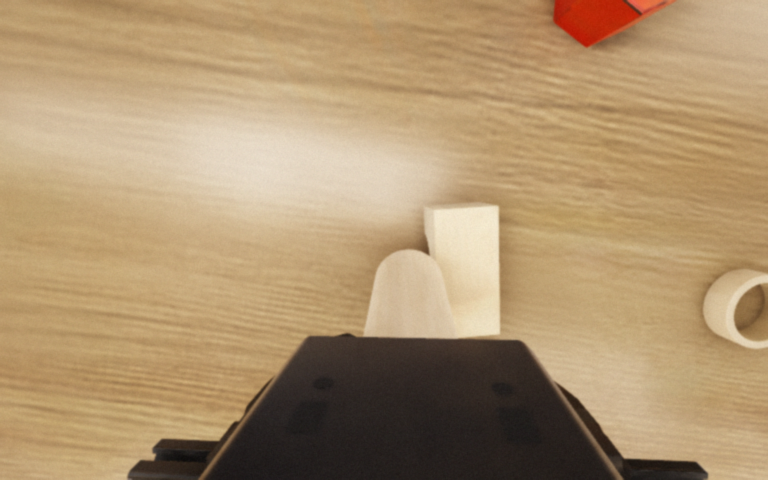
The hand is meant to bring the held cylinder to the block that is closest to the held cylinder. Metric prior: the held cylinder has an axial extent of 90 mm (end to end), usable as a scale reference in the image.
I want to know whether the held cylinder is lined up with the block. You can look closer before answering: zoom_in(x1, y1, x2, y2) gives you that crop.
zoom_in(180, 100, 540, 460)
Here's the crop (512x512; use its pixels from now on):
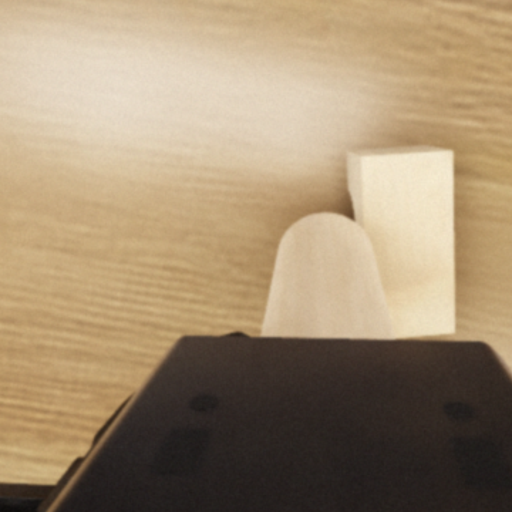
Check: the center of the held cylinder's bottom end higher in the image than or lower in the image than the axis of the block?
Lower
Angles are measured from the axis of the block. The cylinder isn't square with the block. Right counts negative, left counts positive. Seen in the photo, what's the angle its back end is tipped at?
6°
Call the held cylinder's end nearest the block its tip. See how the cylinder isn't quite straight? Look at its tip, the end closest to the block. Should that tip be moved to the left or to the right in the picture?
Left
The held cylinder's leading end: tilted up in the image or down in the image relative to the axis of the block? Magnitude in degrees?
Up, 7°
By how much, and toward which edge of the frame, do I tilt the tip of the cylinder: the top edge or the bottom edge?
7° toward the bottom edge
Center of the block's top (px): [409, 247]
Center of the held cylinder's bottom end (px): [325, 257]
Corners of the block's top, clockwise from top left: [360, 155], [453, 149], [456, 334], [368, 341]
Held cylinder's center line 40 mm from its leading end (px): [327, 318]
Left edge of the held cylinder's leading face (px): [277, 256]
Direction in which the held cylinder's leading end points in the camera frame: [0.05, -0.28, 0.96]
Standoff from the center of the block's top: 5 mm
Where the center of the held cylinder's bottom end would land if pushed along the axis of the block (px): [323, 252]
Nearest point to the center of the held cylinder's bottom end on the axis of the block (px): [414, 251]
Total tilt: 9°
